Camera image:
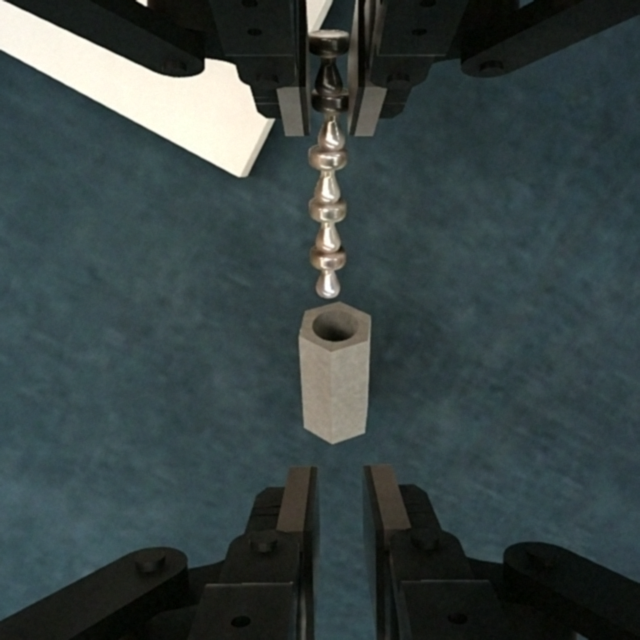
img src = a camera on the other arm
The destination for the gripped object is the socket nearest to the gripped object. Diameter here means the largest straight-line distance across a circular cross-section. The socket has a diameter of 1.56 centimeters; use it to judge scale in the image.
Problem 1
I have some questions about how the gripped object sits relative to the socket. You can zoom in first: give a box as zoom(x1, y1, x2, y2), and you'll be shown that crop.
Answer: zoom(220, 170, 470, 420)
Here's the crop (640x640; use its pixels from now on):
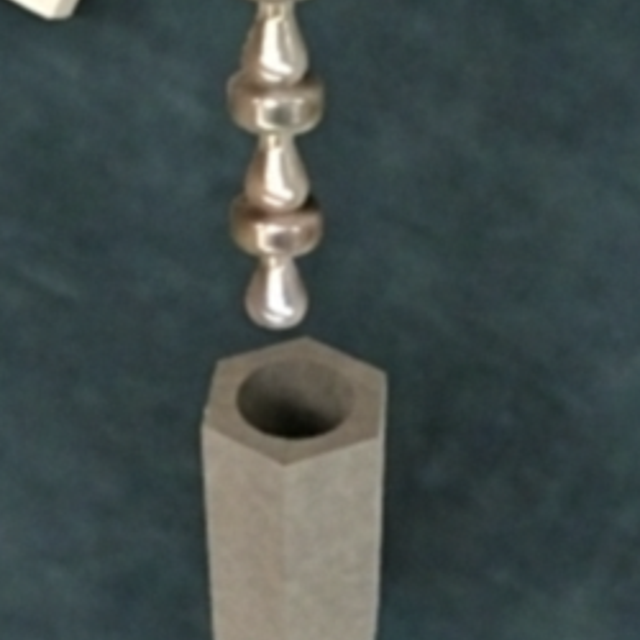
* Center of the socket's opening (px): (295, 398)
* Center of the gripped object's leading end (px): (276, 318)
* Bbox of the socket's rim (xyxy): [235, 359, 354, 439]
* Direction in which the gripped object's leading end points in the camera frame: [0.00, 0.84, 0.54]
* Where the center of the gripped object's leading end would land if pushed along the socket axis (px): (277, 374)
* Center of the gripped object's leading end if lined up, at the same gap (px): (294, 342)

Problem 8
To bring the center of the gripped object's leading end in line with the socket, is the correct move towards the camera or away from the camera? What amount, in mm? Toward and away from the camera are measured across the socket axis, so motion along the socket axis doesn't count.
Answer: 5 mm towards

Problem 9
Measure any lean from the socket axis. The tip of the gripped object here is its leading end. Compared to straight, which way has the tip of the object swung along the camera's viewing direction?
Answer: Toward the camera

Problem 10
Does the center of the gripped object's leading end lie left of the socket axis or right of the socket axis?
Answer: Left

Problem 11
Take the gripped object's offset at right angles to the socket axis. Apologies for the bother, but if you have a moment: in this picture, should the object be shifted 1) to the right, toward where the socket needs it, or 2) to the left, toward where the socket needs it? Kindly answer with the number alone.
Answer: 1
